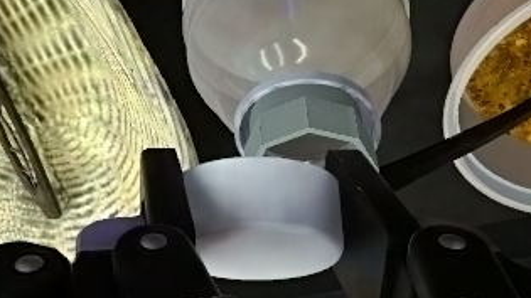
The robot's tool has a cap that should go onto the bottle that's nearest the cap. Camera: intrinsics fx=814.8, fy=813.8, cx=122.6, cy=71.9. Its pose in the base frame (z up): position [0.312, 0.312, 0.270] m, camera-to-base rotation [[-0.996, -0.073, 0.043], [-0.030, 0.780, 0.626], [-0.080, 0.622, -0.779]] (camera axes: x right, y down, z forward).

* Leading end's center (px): (253, 190)
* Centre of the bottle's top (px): (312, 176)
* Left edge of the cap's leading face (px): (170, 192)
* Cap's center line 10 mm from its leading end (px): (255, 237)
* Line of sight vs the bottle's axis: 46°
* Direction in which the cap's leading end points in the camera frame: [0.05, -0.87, 0.50]
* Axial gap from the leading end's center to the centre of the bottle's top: 13 mm
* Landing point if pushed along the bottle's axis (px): (250, 146)
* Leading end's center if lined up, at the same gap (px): (318, 221)

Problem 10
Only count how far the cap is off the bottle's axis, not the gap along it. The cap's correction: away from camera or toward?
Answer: Away from the camera.

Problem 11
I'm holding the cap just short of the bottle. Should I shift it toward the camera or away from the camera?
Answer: I should shift it away from the camera.

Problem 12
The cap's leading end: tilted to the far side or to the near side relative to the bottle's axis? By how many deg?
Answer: Near side, 21°

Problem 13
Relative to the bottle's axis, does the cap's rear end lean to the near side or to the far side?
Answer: Far side

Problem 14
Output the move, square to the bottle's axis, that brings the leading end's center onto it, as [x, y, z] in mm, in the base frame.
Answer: [-14.4, 7.7, 0.0]

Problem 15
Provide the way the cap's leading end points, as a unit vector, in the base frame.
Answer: [0.04, -0.37, -0.93]

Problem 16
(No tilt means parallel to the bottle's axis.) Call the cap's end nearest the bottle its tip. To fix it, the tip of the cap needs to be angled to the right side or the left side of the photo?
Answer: It needs to be angled to the left side.

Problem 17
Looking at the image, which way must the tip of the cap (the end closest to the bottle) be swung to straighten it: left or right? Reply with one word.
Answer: left

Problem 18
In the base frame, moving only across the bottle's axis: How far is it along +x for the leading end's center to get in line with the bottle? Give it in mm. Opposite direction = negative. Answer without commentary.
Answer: -14

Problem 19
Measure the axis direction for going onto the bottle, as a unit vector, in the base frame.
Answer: [0.00, 0.00, -1.00]

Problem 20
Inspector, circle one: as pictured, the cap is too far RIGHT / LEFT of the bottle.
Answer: Left

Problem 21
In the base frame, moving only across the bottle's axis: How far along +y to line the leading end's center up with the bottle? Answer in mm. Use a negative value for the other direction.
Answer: 8
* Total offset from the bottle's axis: 16 mm
